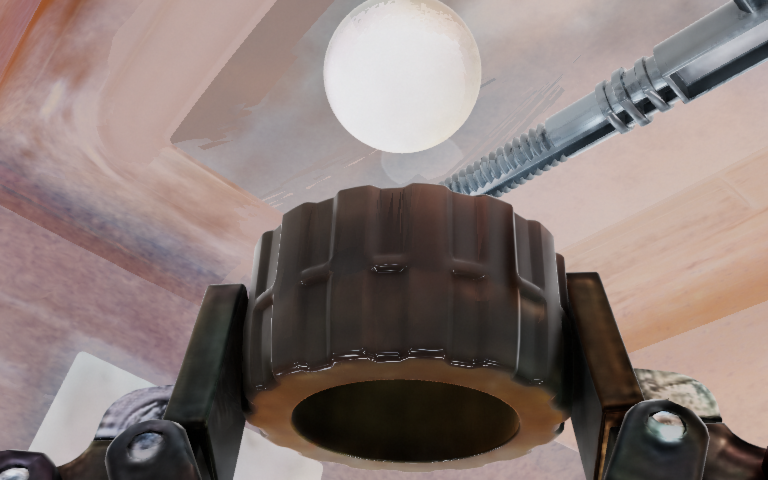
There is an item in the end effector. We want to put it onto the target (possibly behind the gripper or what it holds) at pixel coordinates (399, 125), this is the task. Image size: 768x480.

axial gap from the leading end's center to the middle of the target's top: 34 mm
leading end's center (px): (407, 273)

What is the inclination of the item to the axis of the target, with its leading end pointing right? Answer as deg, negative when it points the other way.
-1.6

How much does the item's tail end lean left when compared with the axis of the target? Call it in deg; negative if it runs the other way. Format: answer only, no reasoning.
-1.6
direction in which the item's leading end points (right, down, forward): [0.03, -0.83, 0.55]

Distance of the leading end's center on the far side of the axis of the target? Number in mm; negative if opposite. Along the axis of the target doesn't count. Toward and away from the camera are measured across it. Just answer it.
+9

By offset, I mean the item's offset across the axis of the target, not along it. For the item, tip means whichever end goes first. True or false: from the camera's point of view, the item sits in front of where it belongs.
False
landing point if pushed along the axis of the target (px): (413, 156)
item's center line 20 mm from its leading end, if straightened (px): (403, 358)
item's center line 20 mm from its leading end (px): (406, 365)
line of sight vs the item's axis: 58.8°

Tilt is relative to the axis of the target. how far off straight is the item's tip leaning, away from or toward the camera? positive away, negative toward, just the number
-7.4°

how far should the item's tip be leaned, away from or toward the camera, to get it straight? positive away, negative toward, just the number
+7.4°

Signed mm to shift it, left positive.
4 mm

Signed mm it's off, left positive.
-4 mm
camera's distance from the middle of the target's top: 17.6 cm
